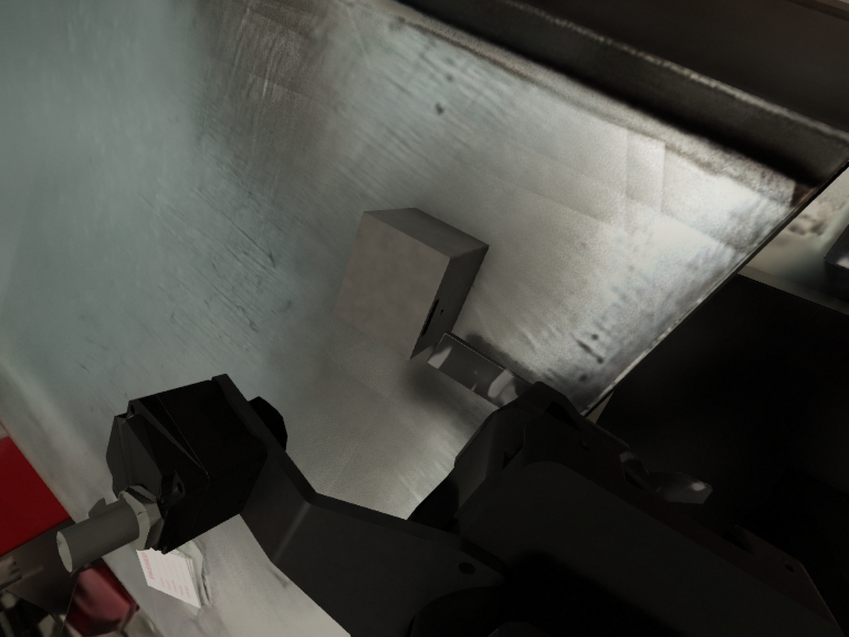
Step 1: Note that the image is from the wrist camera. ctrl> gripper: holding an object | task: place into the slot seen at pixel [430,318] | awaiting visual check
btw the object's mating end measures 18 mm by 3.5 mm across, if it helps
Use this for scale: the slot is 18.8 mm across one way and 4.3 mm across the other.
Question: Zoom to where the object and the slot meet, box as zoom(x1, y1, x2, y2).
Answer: zoom(360, 250, 540, 430)
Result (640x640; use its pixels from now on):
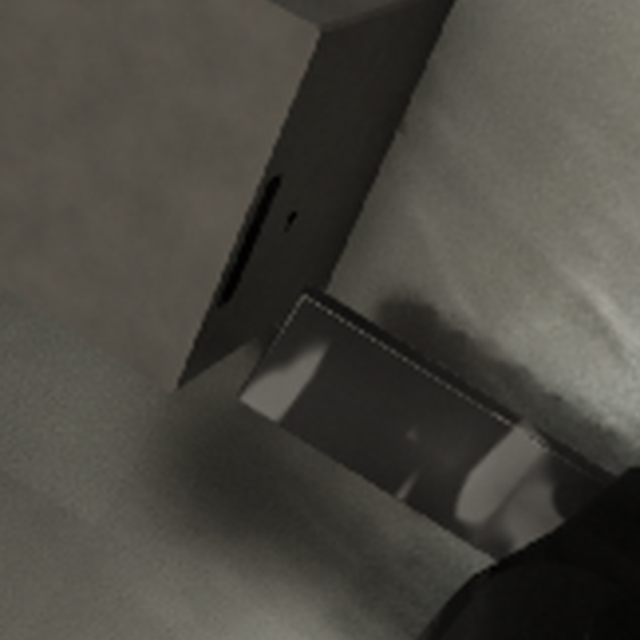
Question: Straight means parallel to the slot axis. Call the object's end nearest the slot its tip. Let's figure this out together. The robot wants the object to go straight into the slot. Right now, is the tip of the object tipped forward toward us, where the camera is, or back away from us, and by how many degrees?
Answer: Forward toward us, 15.0 degrees.
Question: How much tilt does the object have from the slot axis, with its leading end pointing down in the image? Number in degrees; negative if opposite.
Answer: -0.9
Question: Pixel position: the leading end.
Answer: (270, 340)
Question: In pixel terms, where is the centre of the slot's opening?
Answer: (249, 242)
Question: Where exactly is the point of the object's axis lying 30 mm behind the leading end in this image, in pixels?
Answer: (481, 472)
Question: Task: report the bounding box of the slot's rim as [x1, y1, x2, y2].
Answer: [215, 172, 284, 310]
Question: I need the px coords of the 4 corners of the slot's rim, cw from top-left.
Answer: (268, 180), (284, 172), (231, 300), (215, 310)
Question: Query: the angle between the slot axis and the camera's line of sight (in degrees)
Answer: 72.9°
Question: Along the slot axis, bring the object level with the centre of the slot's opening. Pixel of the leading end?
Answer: (219, 309)
